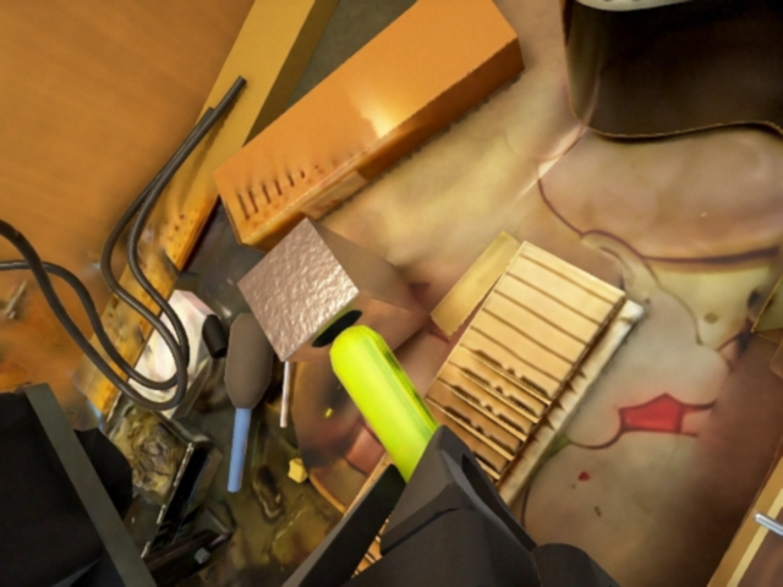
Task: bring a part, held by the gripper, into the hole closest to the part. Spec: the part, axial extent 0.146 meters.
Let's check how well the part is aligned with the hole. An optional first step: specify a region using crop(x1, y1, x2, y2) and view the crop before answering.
crop(270, 320, 470, 520)
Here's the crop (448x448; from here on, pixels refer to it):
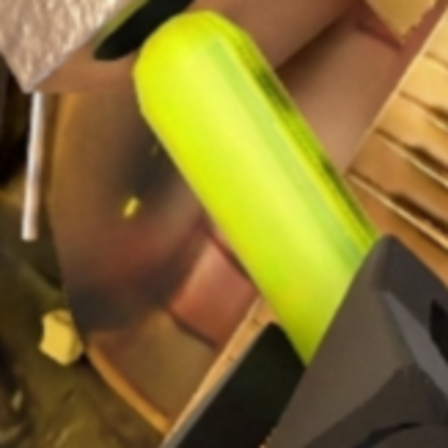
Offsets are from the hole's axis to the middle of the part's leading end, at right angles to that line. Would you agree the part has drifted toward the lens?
No
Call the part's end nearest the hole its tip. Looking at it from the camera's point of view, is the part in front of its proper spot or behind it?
behind
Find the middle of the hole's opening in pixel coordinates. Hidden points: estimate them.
(150, 19)
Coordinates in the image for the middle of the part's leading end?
(167, 31)
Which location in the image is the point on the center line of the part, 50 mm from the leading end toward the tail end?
(319, 261)
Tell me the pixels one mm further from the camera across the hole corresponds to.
1.9
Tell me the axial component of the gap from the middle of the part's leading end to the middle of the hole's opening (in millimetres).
2.4 mm
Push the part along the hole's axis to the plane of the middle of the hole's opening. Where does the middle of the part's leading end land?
(161, 21)
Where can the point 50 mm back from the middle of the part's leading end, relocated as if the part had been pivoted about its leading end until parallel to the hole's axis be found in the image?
(318, 262)
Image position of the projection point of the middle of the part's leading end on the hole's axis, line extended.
(156, 29)
